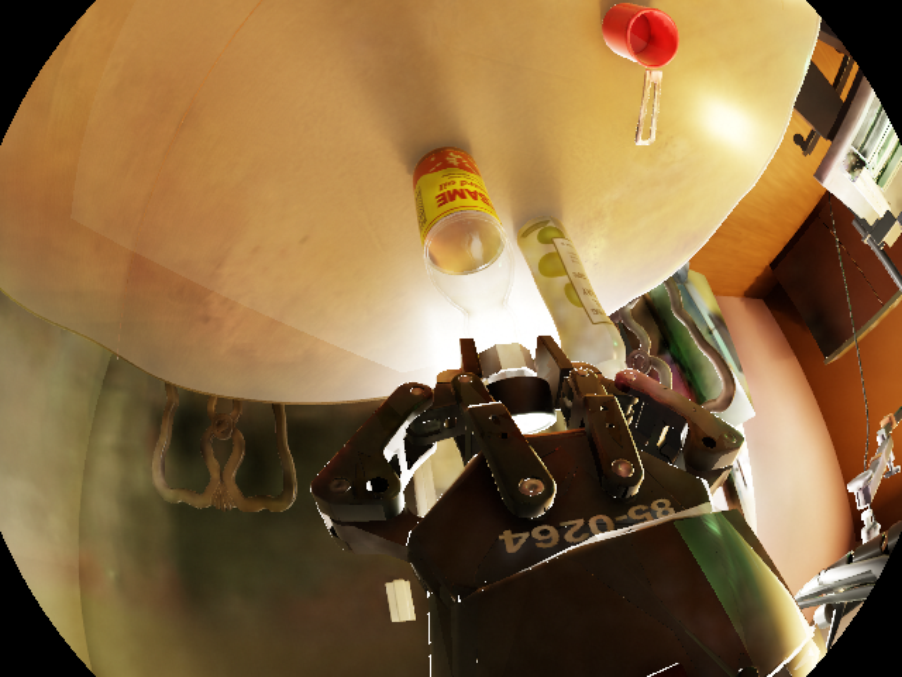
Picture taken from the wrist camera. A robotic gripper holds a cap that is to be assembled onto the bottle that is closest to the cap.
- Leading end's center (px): [512, 392]
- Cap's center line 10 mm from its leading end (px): [515, 412]
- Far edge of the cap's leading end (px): [515, 404]
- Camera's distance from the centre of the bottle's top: 16.5 cm
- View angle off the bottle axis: 67°
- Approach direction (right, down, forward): [-0.16, -0.82, 0.54]
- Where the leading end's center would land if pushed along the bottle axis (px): [508, 377]
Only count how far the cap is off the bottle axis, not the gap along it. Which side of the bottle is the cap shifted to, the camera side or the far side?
The camera side, 6.0 mm.
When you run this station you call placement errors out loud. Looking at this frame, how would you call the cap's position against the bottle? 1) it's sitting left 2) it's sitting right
2
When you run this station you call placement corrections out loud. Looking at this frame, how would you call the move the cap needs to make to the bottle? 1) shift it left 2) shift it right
1
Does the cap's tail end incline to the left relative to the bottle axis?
Yes
